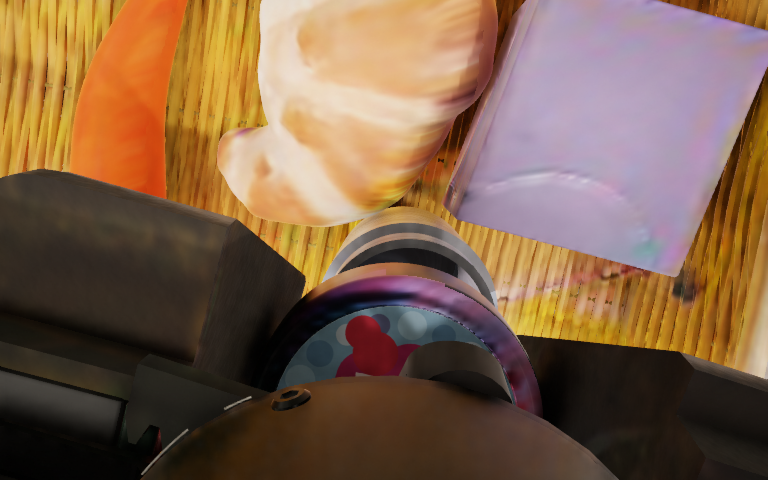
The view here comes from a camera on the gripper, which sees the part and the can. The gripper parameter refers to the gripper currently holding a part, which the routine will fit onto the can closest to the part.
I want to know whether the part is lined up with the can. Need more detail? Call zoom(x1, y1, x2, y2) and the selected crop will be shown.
zoom(230, 100, 590, 460)
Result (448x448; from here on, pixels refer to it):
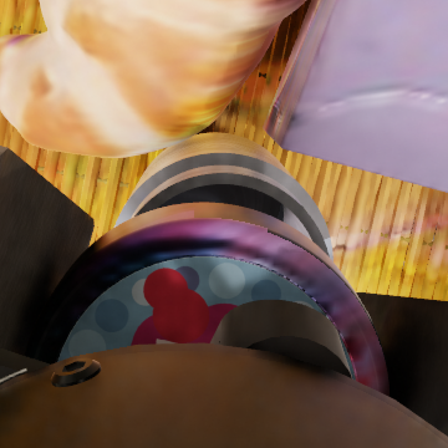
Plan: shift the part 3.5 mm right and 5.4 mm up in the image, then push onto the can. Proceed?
Yes. It's already straight, so go ahead.
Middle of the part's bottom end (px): [203, 366]
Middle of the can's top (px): [222, 281]
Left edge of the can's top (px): [111, 281]
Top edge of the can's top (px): [222, 171]
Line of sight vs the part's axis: 18°
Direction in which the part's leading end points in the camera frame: [0.01, -0.10, 0.99]
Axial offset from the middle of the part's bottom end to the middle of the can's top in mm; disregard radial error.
Can't tell exactly from nearly end-on: roughly 29 to 46 mm. A look from the side would settle it.
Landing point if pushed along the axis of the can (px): [203, 310]
